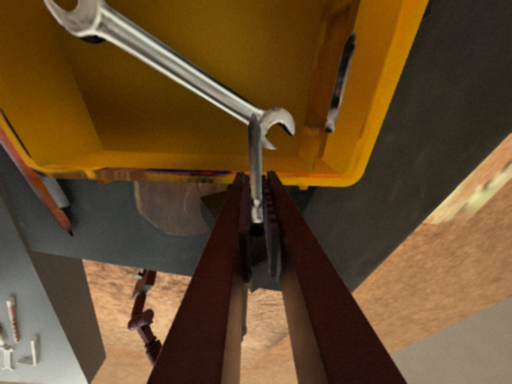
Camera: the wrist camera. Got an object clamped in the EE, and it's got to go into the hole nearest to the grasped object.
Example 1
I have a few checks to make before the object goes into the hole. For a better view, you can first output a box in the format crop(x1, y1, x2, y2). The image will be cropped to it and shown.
crop(190, 150, 290, 250)
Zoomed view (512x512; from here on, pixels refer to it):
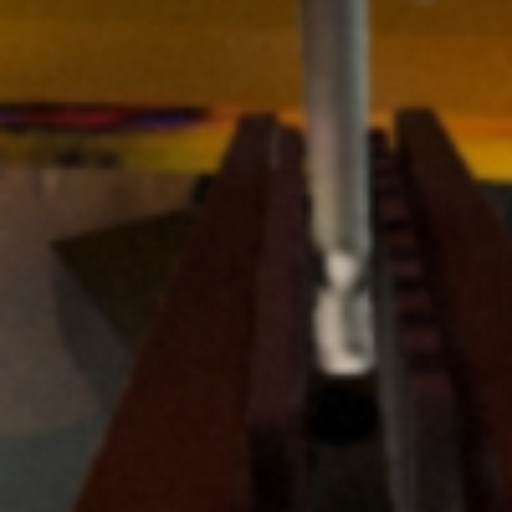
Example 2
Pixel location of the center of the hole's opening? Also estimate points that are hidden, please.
[337, 413]
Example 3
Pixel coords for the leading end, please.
[346, 362]
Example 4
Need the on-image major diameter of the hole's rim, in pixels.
90
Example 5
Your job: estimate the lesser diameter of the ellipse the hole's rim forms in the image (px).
61
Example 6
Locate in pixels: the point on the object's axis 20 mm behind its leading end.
[339, 179]
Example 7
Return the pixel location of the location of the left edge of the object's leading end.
[316, 363]
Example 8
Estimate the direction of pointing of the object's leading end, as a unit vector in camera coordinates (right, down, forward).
[0.04, 0.96, 0.27]
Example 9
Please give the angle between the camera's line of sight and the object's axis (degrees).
64
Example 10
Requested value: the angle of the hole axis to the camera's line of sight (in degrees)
49
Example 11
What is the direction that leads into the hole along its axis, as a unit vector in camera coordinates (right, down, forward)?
[-0.04, 0.89, 0.45]
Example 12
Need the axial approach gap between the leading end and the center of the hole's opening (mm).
7.2
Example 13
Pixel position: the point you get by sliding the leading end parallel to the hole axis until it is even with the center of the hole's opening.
[343, 415]
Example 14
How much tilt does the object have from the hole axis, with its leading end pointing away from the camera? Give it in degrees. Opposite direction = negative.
-11
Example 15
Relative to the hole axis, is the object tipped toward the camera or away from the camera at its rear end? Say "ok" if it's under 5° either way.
away
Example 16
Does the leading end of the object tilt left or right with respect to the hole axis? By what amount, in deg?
4° right
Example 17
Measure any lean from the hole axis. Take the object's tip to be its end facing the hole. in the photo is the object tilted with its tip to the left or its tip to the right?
right
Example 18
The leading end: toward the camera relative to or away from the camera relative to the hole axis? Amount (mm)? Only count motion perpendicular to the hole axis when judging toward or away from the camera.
0.2 mm toward
